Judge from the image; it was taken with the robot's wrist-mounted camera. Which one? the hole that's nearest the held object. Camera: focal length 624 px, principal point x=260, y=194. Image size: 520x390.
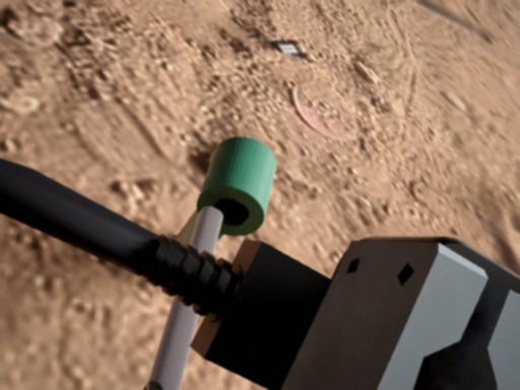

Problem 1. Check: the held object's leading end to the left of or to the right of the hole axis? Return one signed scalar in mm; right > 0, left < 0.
-7.3
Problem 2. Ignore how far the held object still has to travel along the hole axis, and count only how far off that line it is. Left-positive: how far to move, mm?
-7.3 mm
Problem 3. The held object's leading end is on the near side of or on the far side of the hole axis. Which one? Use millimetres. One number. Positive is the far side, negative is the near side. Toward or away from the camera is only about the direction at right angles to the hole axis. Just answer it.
-3.3
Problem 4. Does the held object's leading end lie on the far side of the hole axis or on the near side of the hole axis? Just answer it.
Near side
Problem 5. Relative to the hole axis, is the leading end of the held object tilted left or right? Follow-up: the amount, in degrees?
Left, 1°
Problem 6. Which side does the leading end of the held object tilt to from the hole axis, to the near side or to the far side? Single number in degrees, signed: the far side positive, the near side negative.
4
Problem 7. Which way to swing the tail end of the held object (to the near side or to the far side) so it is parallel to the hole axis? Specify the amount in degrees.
Far side, 4°
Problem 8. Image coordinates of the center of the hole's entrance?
x=230, y=212
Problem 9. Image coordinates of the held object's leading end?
x=210, y=215
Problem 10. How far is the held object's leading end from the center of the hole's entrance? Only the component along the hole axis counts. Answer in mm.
7.7 mm
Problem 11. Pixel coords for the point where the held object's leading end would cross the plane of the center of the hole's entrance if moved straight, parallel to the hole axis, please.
x=215, y=202
